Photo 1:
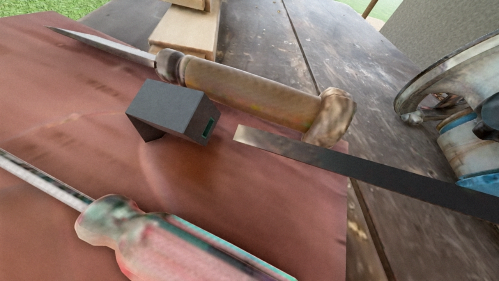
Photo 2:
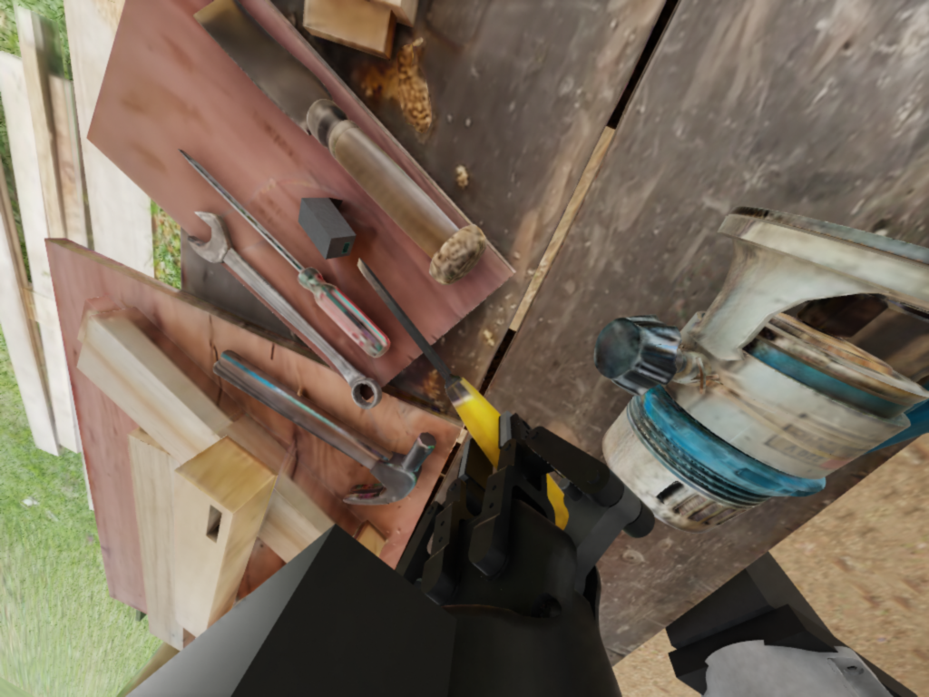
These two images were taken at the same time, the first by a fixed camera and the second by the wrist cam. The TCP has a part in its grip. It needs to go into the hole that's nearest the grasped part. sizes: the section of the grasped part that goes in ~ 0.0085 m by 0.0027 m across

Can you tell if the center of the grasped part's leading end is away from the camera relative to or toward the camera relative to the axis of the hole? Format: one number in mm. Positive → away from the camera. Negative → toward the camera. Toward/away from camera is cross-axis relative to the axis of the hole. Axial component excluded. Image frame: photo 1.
0.8
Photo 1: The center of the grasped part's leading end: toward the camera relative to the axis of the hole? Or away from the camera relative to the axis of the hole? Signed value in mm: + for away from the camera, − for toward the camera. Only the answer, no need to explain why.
0.8
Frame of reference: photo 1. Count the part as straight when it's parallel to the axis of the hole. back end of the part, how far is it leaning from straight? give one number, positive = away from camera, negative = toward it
+1.6°
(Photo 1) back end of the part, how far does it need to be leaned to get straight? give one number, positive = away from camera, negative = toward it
-1.6°
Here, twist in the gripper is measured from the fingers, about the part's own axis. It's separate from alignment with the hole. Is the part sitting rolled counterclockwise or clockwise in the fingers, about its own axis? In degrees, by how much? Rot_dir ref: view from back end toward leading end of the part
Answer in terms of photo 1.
Counterclockwise, 31.4 deg
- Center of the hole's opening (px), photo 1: (208, 127)
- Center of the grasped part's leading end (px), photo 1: (235, 132)
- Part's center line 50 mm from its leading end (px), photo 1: (344, 164)
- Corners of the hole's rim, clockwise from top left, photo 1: (210, 118), (213, 121), (206, 137), (202, 134)
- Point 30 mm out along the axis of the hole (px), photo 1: (260, 144)
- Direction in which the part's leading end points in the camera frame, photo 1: [-0.92, -0.29, 0.28]
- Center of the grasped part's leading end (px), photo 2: (358, 261)
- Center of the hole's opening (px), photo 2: (345, 248)
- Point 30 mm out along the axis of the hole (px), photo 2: (368, 278)
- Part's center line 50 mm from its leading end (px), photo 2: (398, 312)
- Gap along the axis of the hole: 15.6 mm
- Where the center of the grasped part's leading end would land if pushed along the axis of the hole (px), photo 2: (346, 245)
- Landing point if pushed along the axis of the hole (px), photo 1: (210, 124)
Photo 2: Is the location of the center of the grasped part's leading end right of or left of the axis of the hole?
Right
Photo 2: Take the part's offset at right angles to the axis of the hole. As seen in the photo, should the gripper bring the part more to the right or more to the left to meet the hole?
It should bring it more to the left.
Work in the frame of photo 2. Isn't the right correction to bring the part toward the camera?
No
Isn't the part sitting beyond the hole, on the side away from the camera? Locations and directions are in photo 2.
No
